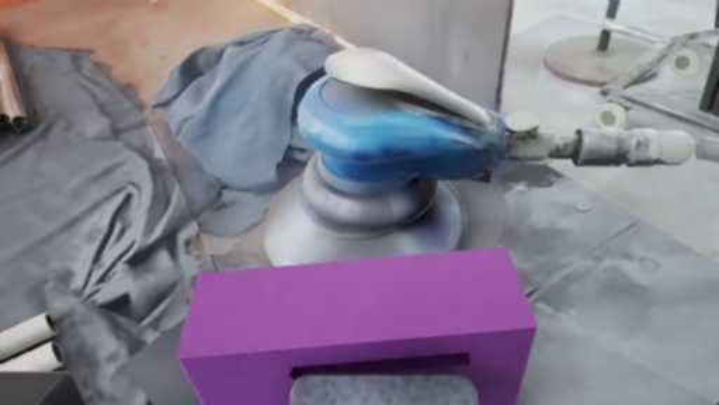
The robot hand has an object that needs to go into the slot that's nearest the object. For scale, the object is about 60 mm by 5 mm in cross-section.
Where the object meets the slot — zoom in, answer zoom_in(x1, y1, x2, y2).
zoom_in(170, 55, 520, 405)
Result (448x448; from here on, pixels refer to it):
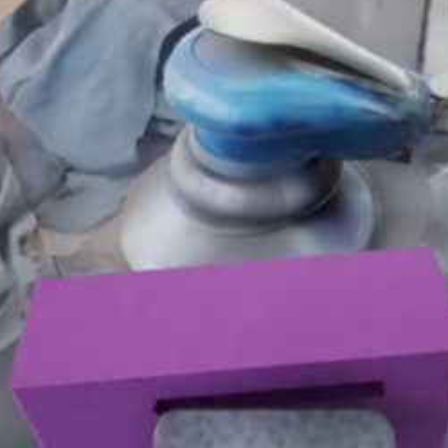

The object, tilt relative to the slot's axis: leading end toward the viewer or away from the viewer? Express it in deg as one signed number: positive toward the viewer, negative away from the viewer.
10

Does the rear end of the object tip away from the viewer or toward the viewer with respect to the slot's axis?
away

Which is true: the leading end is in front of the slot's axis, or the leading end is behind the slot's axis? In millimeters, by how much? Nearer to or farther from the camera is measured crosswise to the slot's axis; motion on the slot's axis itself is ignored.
in front, 0.1 mm

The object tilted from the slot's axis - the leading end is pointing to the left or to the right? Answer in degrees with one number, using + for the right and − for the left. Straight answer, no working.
5

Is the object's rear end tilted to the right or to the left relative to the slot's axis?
left
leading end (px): [272, 406]
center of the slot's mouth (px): [271, 397]
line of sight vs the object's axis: 70 deg
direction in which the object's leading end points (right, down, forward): [0.01, -0.77, 0.63]
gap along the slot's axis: 2.5 mm
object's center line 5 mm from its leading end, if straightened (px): [274, 424]
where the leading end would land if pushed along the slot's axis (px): [271, 397]
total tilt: 11 deg
